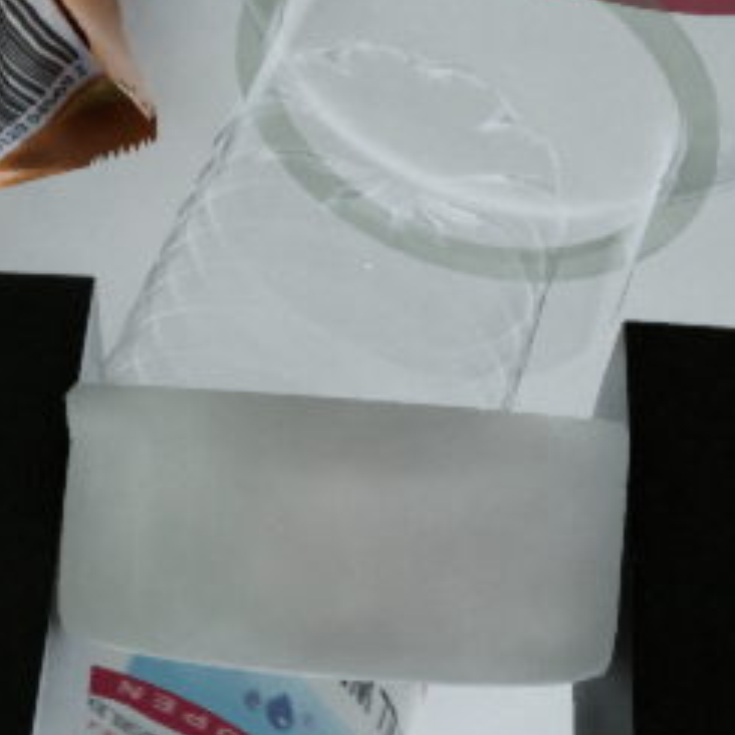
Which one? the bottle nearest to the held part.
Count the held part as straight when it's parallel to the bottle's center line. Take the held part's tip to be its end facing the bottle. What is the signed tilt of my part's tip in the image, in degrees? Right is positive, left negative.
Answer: -19°
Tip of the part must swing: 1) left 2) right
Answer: 2
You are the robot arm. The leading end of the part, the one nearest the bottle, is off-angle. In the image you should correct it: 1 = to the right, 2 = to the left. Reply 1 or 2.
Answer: 1
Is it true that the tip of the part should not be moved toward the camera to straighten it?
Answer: Yes
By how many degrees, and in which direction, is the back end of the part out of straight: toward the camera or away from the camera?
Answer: 35°, away from the camera
